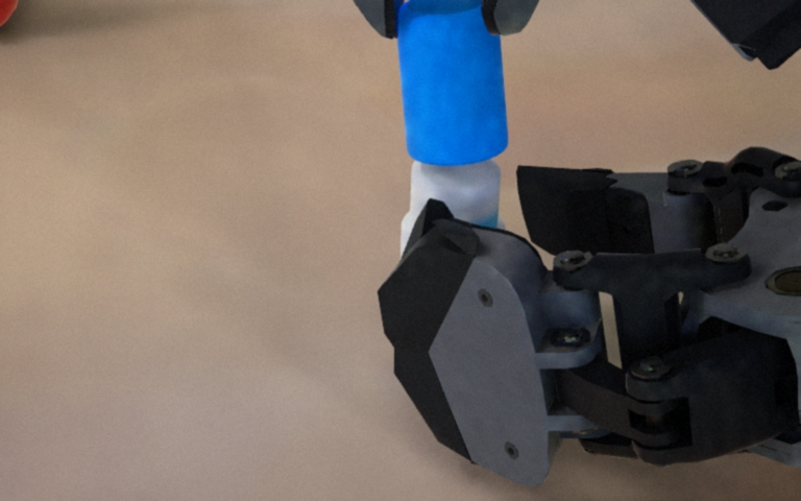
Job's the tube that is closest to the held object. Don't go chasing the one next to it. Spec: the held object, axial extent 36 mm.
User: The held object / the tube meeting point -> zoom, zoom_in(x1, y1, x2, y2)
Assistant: zoom_in(310, 0, 590, 280)
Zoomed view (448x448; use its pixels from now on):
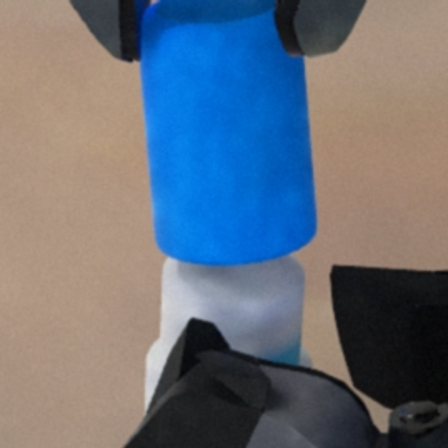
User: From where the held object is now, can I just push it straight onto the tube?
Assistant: Not yet. Swing the held object's back end 7 degrees right and 9 degrees closer to the camera, pivoting on its leading end. Then guide it straight on.
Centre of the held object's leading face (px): [236, 234]
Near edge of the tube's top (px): [232, 306]
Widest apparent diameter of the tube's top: 143 px
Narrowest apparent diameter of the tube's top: 75 px
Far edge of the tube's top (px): [236, 230]
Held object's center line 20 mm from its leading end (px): [225, 108]
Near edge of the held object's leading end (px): [233, 265]
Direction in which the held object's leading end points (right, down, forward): [0.09, 0.90, 0.42]
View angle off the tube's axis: 59 degrees
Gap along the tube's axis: 6.0 mm
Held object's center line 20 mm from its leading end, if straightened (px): [242, 117]
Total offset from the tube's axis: 0.2 mm
